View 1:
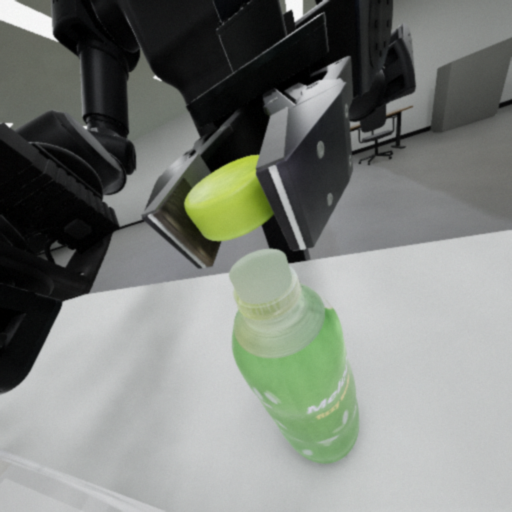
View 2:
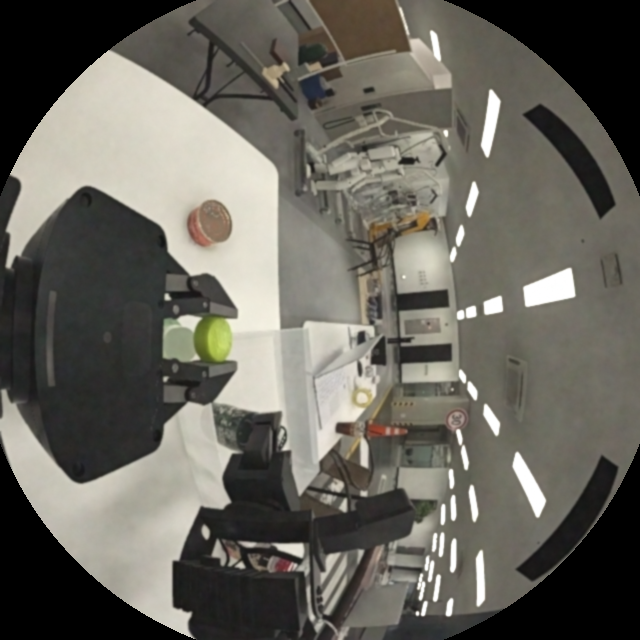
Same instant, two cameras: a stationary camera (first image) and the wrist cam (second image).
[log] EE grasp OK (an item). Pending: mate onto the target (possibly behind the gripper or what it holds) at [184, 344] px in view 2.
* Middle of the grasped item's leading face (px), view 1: (240, 209)
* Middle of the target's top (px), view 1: (256, 265)
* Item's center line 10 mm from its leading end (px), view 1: (226, 183)
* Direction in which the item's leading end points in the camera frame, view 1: [0.40, 0.66, 0.64]
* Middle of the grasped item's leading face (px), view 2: (207, 339)
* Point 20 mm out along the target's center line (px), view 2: (199, 344)
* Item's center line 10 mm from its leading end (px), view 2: (219, 339)
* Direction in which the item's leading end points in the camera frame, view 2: [-0.98, 0.02, 0.19]
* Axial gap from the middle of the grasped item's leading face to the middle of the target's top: 26 mm
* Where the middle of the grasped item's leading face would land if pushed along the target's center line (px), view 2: (187, 339)
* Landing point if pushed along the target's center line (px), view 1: (263, 268)
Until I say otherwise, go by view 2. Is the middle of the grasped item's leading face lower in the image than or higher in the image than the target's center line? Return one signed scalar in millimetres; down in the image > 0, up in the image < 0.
-4
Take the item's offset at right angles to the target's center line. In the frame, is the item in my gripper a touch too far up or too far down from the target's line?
up
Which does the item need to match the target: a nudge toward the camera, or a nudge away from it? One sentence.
It needs a nudge toward the camera.
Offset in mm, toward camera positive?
-3 mm
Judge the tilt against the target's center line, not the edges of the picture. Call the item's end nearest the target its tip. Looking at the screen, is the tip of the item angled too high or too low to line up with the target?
Too high
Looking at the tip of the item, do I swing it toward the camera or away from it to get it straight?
Away
